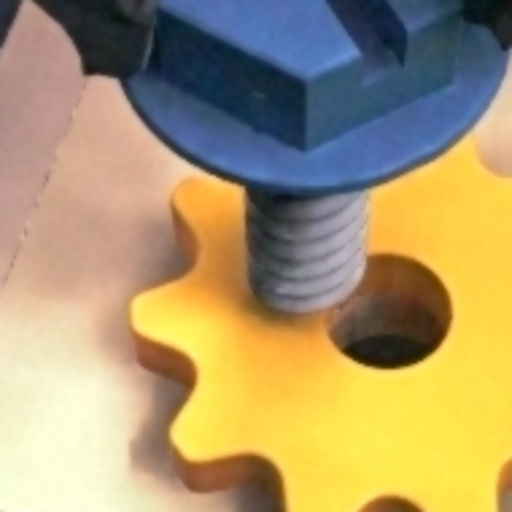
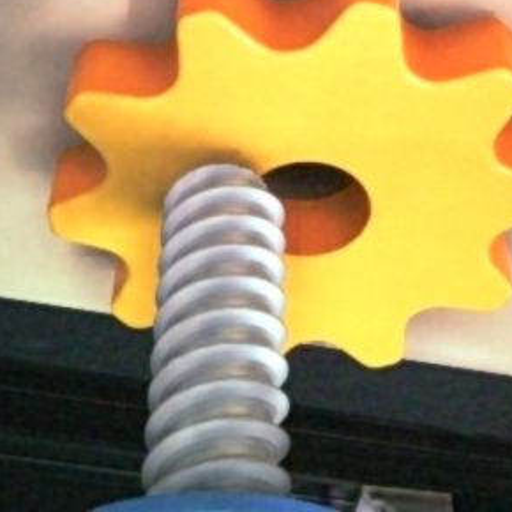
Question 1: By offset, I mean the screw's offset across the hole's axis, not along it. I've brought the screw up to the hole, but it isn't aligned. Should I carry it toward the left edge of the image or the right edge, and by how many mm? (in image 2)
The right edge, 9.1 mm

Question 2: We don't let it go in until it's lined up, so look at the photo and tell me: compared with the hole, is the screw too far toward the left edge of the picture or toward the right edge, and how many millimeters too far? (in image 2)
Toward the left edge, 9.1 mm

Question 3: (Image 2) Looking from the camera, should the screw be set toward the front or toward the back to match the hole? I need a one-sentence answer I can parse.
It should be set toward the back.

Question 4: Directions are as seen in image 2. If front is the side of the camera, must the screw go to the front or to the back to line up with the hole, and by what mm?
To the back, 2.7 mm.
